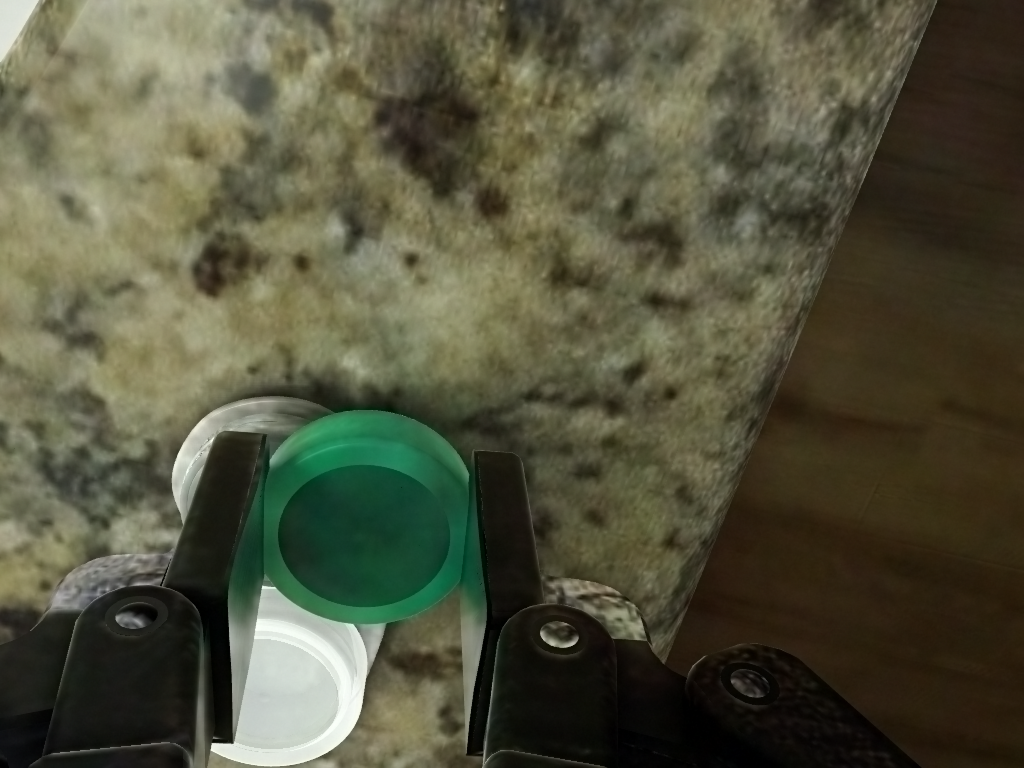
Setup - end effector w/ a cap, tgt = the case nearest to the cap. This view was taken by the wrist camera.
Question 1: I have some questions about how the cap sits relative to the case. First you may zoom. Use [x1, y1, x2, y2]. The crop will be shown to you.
[0, 148, 620, 768]
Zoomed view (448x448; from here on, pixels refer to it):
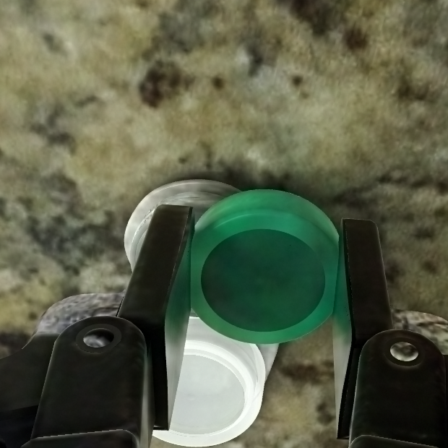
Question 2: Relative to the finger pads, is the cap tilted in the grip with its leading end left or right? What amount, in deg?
0°
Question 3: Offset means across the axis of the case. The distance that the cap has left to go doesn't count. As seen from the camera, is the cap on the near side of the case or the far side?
near
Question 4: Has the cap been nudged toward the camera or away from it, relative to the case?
Toward it
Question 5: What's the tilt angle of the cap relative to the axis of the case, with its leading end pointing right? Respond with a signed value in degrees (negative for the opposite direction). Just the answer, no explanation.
-3
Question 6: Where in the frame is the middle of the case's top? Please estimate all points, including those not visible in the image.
[196, 264]
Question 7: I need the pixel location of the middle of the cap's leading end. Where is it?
[265, 256]
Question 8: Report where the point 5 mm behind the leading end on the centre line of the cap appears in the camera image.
[264, 270]
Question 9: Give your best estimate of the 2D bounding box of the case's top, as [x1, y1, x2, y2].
[128, 207, 261, 318]
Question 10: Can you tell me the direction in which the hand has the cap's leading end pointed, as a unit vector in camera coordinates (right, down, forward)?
[-0.07, -0.44, 0.89]
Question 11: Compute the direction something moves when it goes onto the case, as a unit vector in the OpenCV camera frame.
[-0.02, -0.44, 0.90]
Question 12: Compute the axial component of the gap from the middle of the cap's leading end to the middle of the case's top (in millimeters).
1.7 mm
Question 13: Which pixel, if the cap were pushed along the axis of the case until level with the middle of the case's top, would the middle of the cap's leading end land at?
[266, 251]
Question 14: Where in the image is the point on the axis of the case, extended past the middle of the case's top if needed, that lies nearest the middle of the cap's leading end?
[194, 269]
